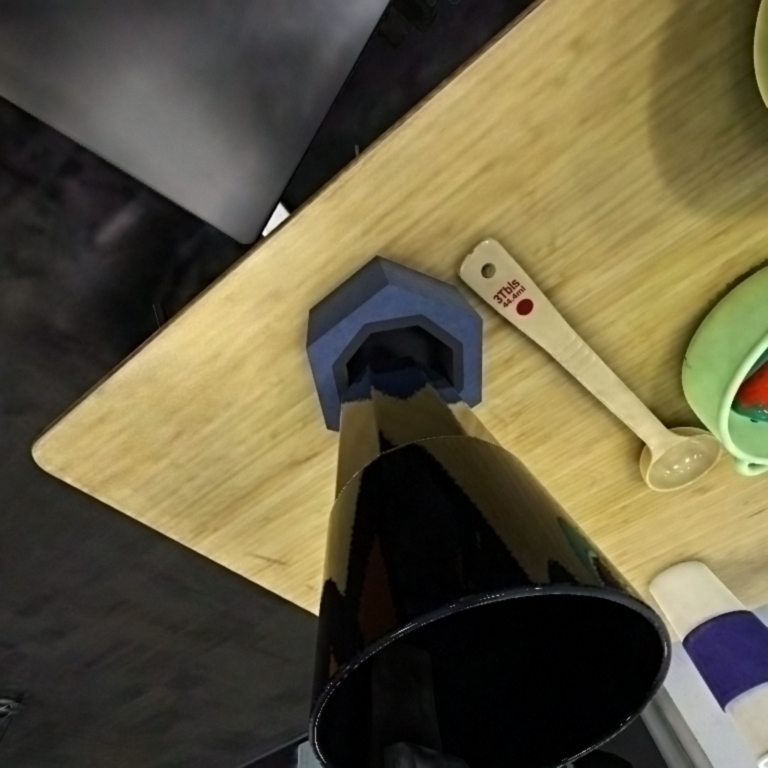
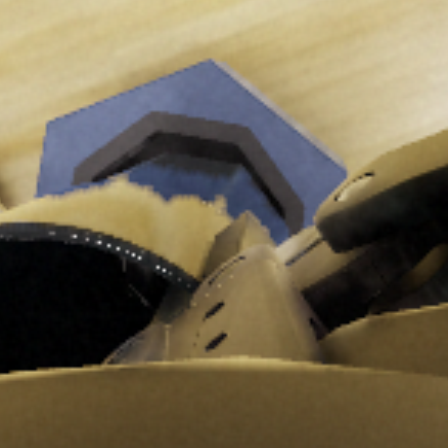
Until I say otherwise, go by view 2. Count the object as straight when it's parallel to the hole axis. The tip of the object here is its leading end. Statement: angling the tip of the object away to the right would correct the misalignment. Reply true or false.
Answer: false
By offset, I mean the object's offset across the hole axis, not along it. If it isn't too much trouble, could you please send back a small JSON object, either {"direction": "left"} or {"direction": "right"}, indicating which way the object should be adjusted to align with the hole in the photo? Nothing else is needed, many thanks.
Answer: {"direction": "left"}
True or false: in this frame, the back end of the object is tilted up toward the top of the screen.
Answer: False
